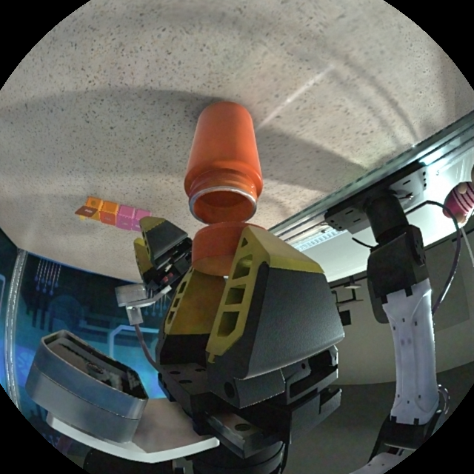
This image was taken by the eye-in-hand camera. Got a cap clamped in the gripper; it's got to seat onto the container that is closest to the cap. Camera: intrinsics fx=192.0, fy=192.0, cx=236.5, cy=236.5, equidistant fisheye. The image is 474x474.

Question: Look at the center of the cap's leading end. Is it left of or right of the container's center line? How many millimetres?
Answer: right, 6.1 mm
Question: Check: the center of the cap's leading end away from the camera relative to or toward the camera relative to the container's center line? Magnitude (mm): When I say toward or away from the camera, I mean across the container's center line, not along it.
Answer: away, 15.2 mm
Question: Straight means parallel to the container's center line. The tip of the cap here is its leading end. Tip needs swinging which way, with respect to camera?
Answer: Away from the camera.
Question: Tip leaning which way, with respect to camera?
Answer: Toward the camera.
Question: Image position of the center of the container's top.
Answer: (223, 210)
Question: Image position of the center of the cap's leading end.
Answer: (233, 240)
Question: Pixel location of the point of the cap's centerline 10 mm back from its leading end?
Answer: (233, 255)
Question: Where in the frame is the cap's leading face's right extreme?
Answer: (271, 240)
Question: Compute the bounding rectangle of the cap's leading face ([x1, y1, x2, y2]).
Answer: [194, 221, 271, 253]
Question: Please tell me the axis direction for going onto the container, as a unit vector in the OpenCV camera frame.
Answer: [-0.03, -0.89, 0.45]
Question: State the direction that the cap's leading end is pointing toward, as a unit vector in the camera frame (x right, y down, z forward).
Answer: [-0.01, -0.91, 0.41]
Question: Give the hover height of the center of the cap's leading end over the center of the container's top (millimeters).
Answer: 12.7 mm
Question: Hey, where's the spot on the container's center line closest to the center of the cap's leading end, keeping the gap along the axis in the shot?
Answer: (222, 228)
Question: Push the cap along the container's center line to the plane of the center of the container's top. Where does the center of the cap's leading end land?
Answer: (232, 223)
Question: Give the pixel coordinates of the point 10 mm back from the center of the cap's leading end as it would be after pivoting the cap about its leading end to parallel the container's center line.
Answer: (233, 254)
